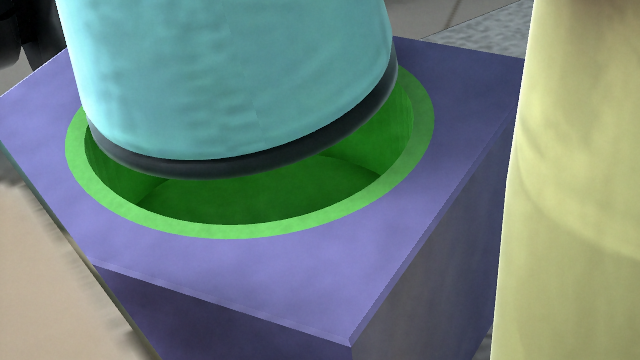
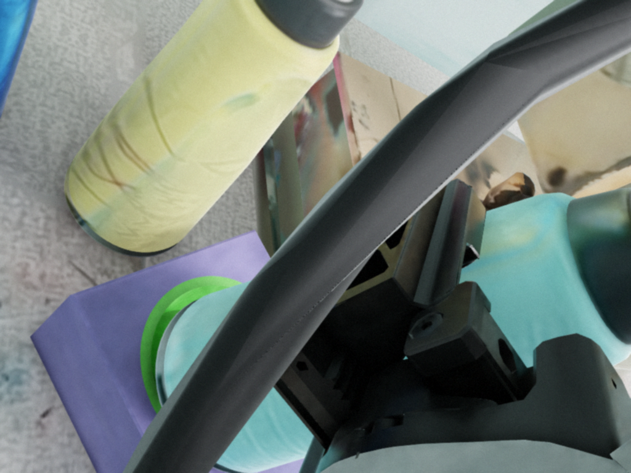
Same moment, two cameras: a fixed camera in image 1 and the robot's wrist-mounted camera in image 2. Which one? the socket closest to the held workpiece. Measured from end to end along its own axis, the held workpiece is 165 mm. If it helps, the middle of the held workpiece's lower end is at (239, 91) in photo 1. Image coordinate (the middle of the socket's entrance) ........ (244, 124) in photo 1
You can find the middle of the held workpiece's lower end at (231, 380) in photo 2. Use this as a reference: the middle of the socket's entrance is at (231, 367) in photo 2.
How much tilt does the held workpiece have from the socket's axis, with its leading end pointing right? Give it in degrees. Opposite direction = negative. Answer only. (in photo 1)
6

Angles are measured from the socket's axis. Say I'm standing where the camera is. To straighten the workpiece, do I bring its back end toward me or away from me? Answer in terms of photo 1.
Toward

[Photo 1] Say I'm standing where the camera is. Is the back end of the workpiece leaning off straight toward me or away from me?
Away

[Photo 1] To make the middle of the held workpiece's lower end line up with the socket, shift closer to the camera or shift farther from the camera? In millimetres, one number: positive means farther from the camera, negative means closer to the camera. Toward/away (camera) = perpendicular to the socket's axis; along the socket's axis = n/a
-7.6

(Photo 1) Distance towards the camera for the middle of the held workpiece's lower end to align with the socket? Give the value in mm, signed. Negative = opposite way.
7.6
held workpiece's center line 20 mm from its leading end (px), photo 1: (216, 12)
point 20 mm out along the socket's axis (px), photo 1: (232, 45)
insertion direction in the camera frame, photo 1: [0.10, 0.80, 0.59]
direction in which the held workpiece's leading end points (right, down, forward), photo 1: [0.21, 0.80, 0.56]
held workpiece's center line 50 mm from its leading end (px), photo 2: (316, 355)
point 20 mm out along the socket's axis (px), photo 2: (257, 353)
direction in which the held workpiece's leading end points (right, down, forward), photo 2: [-0.70, 0.34, 0.63]
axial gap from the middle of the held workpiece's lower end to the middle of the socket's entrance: 4.1 mm
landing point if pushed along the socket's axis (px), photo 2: (226, 383)
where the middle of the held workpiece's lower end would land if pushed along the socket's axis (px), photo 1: (241, 106)

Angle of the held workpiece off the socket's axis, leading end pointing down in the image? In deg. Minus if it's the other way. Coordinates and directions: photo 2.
-6

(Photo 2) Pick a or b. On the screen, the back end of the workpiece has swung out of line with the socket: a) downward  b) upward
a
